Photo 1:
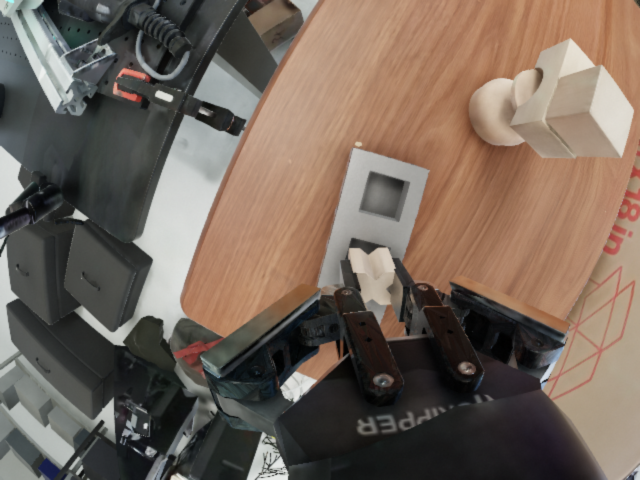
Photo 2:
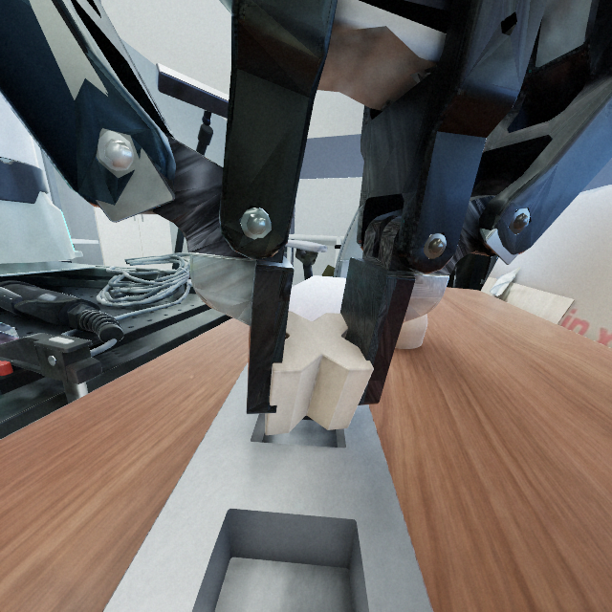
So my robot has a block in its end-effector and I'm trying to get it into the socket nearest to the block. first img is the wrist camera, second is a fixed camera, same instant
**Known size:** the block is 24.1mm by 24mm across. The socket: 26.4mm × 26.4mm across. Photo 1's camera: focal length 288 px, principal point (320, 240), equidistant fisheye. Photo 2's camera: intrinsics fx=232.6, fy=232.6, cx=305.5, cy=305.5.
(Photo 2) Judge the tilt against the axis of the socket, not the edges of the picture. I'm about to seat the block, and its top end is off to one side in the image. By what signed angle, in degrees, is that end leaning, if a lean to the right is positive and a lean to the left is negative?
7°
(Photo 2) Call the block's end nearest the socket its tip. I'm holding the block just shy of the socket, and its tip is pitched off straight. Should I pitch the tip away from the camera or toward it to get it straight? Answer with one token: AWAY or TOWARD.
TOWARD
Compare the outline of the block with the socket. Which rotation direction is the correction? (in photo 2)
Clockwise
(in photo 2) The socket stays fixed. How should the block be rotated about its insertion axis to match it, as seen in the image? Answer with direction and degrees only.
clockwise 14 degrees
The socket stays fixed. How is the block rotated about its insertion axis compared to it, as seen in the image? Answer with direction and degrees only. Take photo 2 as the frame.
counterclockwise 14 degrees
